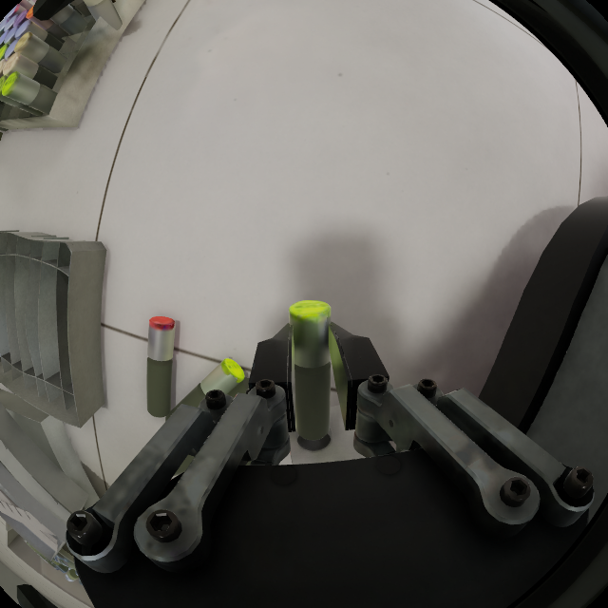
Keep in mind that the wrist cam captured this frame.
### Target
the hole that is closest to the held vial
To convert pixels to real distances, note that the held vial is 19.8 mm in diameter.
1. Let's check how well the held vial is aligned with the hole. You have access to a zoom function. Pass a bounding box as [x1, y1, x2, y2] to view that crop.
[230, 320, 380, 470]
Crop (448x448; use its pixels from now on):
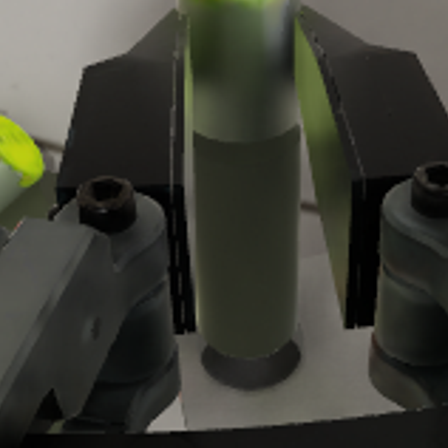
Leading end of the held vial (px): (247, 327)
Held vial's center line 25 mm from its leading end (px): (245, 231)
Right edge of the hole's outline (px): (304, 340)
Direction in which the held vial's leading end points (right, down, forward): [0.03, 0.94, 0.34]
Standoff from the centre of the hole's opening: 3.9 mm
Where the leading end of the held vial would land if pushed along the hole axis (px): (248, 336)

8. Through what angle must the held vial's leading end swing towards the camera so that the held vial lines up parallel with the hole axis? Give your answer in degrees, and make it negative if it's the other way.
-17
